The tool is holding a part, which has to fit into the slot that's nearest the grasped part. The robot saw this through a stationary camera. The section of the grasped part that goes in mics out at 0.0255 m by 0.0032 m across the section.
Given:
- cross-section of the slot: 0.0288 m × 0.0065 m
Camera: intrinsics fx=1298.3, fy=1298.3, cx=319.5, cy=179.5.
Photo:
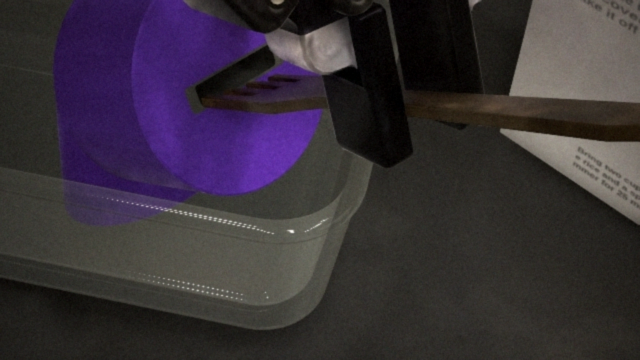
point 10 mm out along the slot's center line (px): [258, 76]
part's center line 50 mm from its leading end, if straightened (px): [359, 98]
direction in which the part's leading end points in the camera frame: [-0.49, -0.09, 0.87]
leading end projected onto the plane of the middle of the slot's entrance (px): [234, 90]

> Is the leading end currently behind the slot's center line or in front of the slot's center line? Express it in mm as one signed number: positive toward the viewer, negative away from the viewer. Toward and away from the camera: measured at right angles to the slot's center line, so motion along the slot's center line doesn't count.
0

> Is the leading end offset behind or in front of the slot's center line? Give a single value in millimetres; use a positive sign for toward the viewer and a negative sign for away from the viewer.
0

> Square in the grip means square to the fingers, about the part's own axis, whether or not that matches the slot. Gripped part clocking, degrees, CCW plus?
-7.6°
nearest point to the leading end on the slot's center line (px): [242, 75]
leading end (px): [240, 90]

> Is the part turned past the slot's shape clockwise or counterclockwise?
clockwise

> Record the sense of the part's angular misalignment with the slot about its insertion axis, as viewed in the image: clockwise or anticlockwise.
clockwise
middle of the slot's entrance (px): [236, 75]
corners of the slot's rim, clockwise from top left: [194, 86], [269, 43], [276, 64], [202, 108]

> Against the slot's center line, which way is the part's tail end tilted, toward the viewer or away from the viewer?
toward

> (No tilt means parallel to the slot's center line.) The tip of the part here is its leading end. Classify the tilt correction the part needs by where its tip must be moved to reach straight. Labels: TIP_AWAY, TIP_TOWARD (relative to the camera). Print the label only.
TIP_TOWARD
